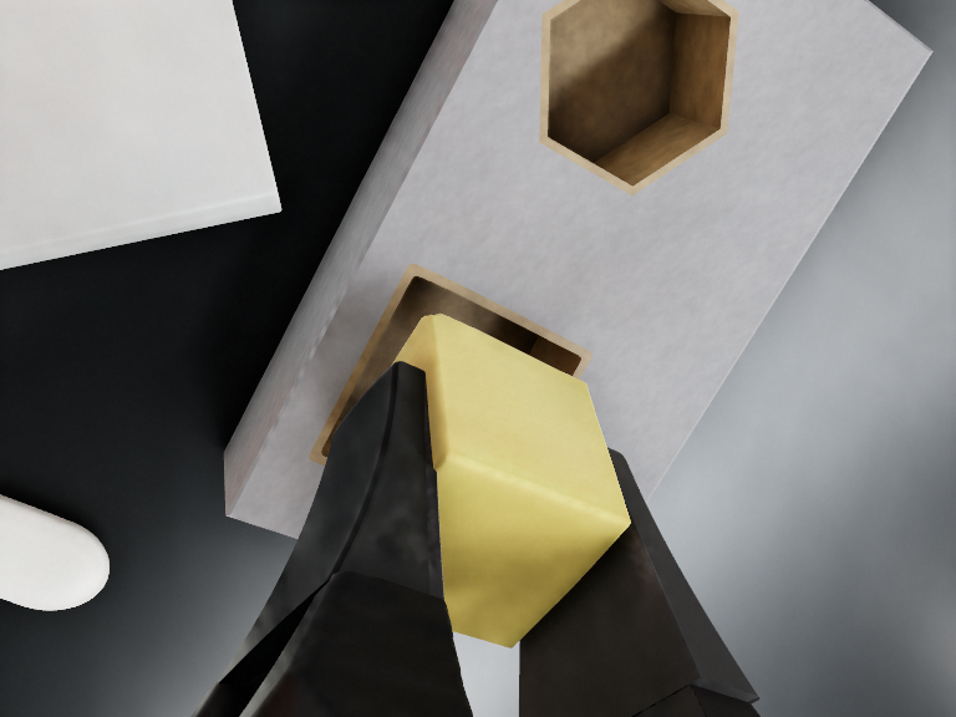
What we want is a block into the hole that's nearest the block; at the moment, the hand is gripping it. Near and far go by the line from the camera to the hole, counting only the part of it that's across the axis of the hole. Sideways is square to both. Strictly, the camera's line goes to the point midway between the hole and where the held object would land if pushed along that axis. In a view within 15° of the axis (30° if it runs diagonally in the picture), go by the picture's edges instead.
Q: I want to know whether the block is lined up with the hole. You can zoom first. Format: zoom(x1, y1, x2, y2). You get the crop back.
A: zoom(240, 170, 670, 600)
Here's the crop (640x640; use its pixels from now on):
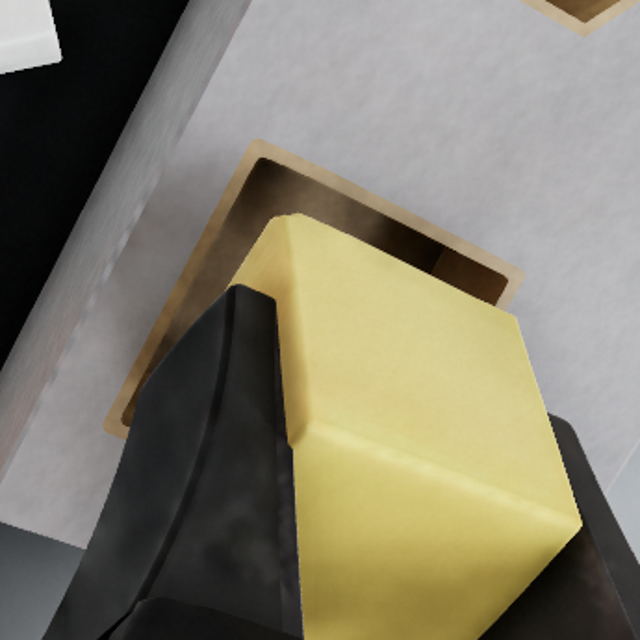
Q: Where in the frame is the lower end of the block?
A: (328, 361)
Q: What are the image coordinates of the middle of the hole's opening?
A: (318, 350)
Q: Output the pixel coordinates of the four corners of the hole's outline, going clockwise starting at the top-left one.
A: (260, 153), (515, 275), (369, 522), (112, 428)
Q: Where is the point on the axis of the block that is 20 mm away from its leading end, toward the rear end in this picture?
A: (347, 476)
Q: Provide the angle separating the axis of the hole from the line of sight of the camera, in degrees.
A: 28.3°
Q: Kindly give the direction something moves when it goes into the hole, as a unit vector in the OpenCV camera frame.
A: [-0.26, -0.37, 0.89]
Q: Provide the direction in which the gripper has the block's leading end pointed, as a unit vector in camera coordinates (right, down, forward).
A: [-0.12, -0.59, 0.80]
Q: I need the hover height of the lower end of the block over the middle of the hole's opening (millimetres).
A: 6 mm
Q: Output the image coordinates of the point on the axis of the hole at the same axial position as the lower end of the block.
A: (328, 368)
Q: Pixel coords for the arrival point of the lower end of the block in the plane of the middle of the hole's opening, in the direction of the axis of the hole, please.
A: (318, 343)
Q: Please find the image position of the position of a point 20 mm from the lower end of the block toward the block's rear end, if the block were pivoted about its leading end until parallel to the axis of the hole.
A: (372, 437)
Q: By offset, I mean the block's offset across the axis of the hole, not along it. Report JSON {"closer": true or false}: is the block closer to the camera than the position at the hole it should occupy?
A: {"closer": true}
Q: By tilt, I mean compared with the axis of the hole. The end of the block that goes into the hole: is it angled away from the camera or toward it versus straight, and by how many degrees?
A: Toward the camera, 9.6°
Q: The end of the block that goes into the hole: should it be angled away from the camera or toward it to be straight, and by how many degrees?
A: Away from the camera, 9.6°
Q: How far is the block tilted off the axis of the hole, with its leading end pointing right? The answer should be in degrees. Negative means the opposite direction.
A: +13.4
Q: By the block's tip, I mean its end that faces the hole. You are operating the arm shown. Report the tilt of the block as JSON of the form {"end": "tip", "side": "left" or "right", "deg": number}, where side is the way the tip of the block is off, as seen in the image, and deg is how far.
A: {"end": "tip", "side": "right", "deg": 13.4}
